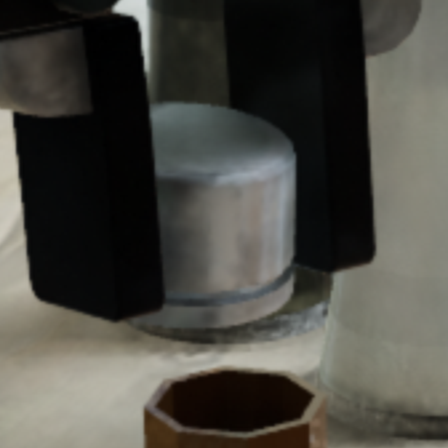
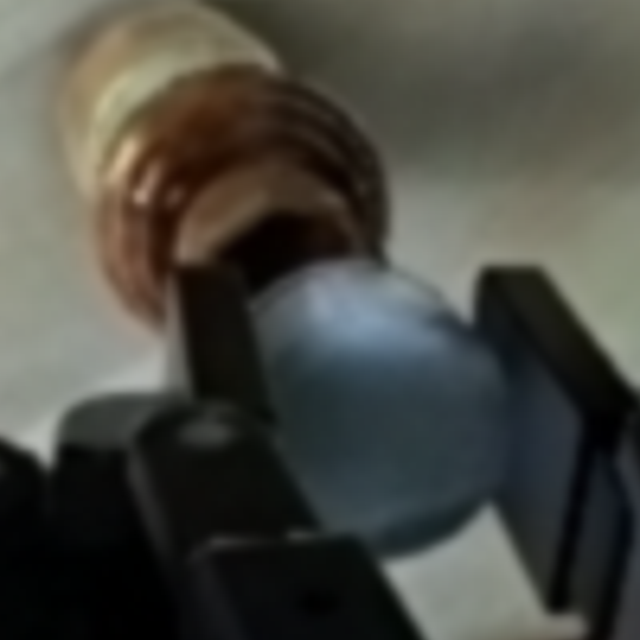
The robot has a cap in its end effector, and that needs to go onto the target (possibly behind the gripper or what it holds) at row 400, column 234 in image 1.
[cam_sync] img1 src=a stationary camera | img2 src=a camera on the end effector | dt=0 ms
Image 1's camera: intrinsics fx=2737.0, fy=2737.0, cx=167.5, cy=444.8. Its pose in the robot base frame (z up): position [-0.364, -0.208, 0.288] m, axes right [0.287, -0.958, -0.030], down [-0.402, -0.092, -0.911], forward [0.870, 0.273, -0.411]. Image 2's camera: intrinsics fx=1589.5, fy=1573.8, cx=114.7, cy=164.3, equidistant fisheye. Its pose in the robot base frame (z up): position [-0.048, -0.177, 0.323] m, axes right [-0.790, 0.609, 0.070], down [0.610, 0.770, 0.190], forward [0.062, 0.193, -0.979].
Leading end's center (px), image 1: (181, 281)
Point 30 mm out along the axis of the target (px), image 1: (229, 185)
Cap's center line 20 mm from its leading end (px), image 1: (190, 138)
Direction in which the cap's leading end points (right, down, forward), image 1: [-0.06, 0.88, 0.47]
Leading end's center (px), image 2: (346, 390)
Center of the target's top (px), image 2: (294, 294)
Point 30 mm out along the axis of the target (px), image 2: (347, 373)
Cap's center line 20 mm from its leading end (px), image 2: (383, 436)
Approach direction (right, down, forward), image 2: [-0.07, -0.19, 0.98]
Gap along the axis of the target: 16 mm
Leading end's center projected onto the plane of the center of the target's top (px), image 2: (319, 348)
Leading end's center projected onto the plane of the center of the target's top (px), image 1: (184, 391)
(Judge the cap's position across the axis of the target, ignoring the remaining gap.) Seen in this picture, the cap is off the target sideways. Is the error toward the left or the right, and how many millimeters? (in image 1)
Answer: Toward the left, 7 mm
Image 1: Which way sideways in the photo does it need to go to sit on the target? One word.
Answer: right
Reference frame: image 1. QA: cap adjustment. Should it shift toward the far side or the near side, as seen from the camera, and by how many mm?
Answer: Near side, 4 mm
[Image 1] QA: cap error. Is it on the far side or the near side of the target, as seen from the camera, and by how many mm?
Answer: Far side, 4 mm
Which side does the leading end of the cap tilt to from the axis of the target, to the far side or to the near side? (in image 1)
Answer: Far side
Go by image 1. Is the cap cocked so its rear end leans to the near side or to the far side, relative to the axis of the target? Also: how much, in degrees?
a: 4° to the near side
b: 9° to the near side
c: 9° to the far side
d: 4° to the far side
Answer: a
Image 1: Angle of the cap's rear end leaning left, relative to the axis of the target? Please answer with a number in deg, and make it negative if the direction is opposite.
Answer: -5
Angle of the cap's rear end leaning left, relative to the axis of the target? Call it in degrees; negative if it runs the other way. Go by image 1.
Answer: -5
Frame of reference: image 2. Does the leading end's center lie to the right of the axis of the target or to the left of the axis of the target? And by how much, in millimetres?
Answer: Right, 3 mm
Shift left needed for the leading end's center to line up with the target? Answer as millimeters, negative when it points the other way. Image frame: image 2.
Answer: 3
